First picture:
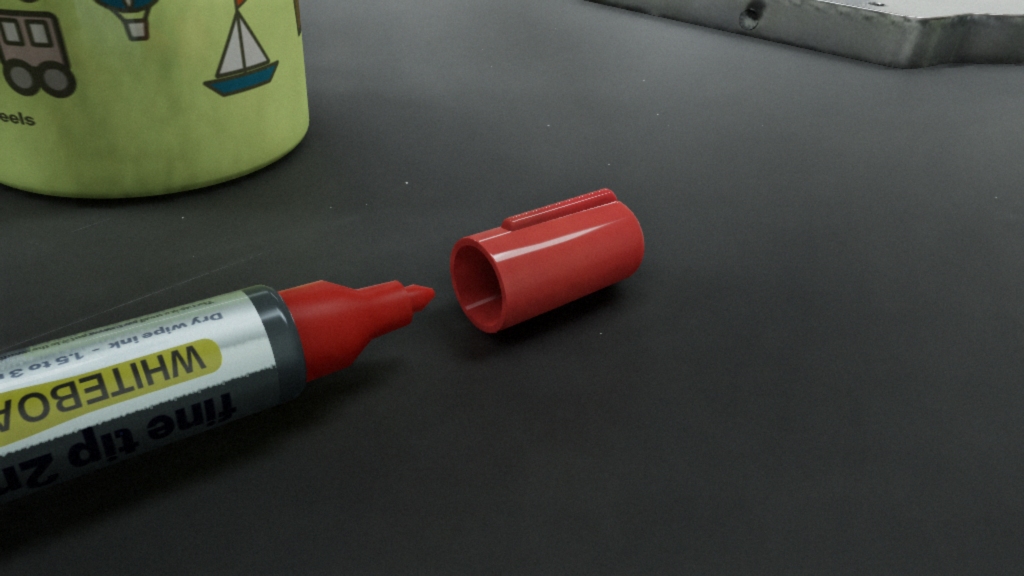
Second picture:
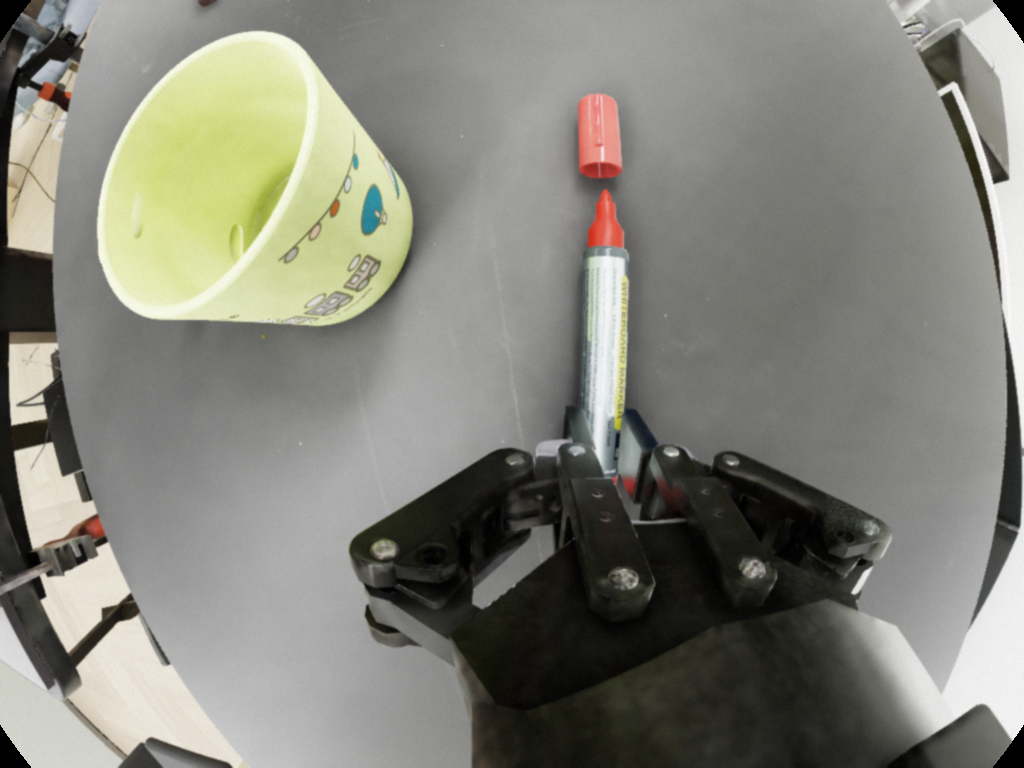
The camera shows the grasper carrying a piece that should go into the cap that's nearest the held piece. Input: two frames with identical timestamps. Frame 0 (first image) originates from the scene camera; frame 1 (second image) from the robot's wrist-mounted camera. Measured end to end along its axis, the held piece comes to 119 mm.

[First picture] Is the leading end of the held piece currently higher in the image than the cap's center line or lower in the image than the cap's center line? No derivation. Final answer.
higher
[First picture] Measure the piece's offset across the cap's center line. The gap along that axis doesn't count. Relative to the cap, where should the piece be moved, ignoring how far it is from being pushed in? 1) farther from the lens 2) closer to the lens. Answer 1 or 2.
1
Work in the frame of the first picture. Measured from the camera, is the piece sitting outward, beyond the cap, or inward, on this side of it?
Inward
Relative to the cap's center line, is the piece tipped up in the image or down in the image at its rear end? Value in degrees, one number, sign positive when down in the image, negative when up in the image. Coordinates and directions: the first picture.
-1.4
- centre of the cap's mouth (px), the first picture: [476, 286]
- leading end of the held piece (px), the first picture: [434, 292]
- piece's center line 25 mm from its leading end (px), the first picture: [291, 337]
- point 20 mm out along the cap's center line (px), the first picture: [376, 321]
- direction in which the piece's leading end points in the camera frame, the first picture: [0.80, -0.27, 0.53]
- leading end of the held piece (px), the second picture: [605, 189]
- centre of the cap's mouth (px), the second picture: [600, 170]
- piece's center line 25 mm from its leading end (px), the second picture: [605, 247]
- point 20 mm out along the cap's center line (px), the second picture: [601, 214]
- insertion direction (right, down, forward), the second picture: [0.02, -1.00, -0.09]
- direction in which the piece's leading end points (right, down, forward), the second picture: [0.03, -1.00, -0.07]
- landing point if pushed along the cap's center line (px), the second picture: [604, 168]
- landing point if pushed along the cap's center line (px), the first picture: [481, 276]
